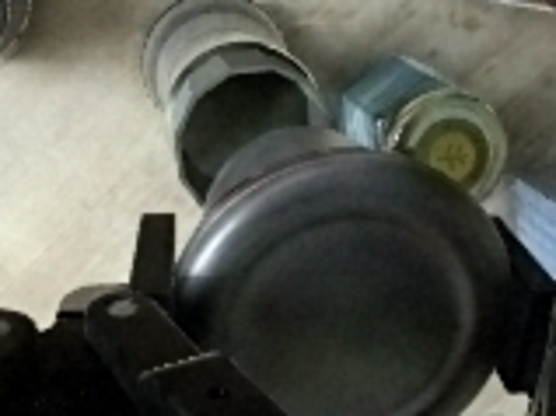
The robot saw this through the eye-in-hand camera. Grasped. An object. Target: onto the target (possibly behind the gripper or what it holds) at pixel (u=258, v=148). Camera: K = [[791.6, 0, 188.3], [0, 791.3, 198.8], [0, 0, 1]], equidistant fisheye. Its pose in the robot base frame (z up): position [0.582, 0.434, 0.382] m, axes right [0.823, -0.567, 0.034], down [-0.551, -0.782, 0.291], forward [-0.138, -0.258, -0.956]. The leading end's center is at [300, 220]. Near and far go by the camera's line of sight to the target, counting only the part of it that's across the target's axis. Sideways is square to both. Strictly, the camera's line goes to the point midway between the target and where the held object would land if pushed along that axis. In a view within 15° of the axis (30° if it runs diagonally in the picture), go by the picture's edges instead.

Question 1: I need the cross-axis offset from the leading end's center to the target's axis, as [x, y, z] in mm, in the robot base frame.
[1.1, 18.8, 0.0]

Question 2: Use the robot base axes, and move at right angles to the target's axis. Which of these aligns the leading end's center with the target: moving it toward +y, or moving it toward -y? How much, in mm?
+y, 19 mm

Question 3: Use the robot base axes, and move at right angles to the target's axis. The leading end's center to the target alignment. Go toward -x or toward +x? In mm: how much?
+x, 1 mm

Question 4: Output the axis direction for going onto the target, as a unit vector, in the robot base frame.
[0.00, 0.00, -1.00]

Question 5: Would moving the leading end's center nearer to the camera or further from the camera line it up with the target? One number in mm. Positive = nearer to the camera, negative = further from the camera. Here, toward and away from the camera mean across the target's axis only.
19
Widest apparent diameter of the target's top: 168 px
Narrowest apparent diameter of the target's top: 160 px
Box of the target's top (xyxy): [174, 64, 340, 228]

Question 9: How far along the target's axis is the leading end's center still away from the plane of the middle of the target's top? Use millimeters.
Hard to tell when looking along the axis: roughly 0 to 13 mm. A look from the side would help.
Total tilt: 2°
